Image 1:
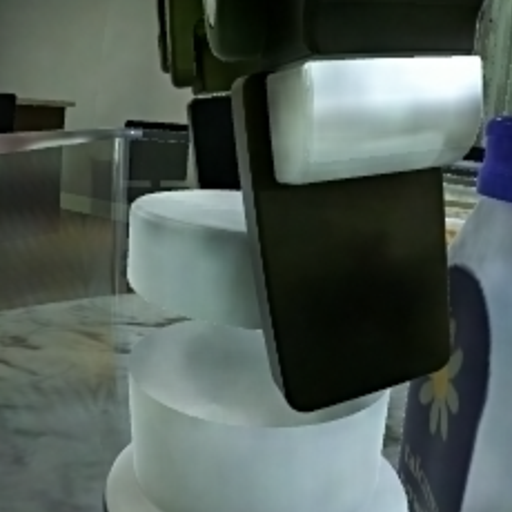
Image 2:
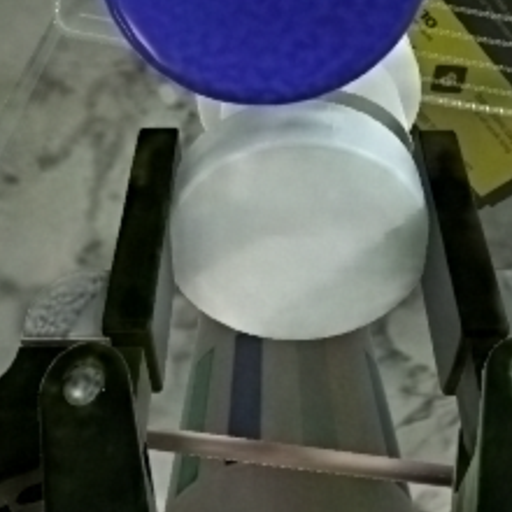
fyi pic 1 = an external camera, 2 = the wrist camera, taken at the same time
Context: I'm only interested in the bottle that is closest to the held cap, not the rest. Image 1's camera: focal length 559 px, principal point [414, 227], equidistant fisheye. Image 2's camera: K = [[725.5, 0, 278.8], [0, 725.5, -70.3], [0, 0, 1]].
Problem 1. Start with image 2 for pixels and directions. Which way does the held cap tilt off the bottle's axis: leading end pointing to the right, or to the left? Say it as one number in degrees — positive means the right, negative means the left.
1
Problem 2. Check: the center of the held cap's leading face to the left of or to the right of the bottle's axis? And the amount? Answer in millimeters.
4 mm left
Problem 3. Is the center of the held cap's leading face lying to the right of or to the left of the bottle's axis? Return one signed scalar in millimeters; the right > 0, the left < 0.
-4
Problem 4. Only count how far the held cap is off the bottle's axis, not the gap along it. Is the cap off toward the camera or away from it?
toward
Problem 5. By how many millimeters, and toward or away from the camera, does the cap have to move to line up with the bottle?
4 mm away from the camera.
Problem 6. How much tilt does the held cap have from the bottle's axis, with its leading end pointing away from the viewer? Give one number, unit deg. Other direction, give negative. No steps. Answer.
0
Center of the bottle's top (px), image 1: [260, 359]
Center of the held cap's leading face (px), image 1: [276, 281]
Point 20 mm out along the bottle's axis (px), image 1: [268, 232]
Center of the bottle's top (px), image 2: [316, 171]
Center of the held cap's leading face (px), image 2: [296, 200]
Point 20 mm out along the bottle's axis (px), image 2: [324, 250]
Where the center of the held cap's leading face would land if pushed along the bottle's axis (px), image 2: [293, 159]
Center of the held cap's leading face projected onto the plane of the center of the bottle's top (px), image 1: [272, 347]
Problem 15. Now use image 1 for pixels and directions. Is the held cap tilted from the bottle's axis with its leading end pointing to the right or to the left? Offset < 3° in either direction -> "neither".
neither
